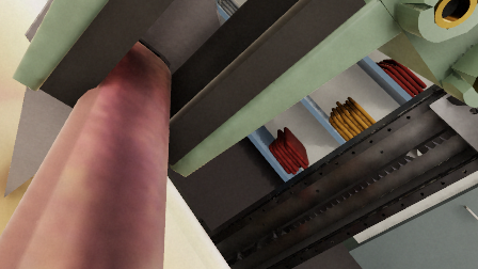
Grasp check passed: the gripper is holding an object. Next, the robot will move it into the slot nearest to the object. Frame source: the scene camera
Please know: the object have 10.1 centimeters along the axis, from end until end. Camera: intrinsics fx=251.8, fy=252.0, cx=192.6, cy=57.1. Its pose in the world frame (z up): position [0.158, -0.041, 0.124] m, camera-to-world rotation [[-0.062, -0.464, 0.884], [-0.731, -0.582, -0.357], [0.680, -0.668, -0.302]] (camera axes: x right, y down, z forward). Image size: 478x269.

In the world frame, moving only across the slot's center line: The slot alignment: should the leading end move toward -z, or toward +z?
-z
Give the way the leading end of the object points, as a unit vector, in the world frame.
[1.00, 0.00, 0.00]
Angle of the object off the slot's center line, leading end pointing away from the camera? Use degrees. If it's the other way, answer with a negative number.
0
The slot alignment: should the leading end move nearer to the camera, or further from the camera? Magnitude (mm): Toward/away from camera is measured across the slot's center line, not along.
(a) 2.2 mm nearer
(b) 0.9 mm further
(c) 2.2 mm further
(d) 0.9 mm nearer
c
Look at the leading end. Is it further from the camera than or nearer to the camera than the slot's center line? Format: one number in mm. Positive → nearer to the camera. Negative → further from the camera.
2.2
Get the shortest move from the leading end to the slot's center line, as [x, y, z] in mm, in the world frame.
[0.0, 0.4, -2.6]
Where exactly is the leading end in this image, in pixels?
(140, 55)
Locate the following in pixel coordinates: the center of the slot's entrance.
(135, 55)
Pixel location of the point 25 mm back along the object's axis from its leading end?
(125, 111)
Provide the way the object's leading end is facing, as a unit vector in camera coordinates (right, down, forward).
[-0.06, -0.46, 0.88]
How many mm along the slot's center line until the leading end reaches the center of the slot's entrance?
3.9 mm
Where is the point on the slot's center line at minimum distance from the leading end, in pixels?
(134, 60)
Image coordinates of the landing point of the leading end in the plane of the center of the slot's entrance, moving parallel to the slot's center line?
(141, 50)
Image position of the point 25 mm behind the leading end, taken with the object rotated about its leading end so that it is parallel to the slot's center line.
(125, 111)
